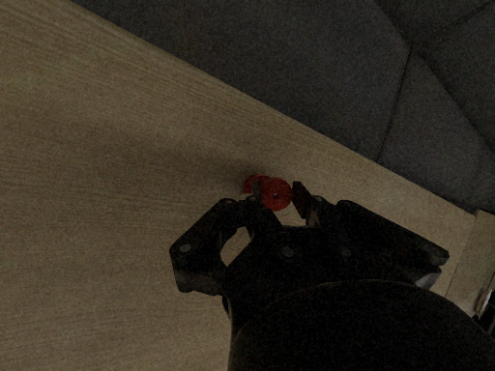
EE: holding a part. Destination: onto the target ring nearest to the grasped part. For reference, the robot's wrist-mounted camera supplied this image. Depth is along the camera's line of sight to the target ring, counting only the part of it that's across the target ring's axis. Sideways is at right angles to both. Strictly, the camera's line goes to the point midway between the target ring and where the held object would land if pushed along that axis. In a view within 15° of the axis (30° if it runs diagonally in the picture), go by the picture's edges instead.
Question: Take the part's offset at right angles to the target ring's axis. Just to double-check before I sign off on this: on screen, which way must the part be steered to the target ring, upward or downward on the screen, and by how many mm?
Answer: Downward, 2.5 mm

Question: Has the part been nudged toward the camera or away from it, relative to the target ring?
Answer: Away from it

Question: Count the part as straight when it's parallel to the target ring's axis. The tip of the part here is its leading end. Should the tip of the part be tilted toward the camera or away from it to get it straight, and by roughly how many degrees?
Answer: Toward the camera, 19°

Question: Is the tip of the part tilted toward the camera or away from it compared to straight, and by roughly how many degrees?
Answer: Away from the camera, 19°

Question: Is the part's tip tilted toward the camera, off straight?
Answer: No.

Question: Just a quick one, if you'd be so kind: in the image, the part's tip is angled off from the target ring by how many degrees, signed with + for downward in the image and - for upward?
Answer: -17°

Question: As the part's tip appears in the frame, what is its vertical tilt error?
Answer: Tip tilted up

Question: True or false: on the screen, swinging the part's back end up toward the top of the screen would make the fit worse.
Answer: False
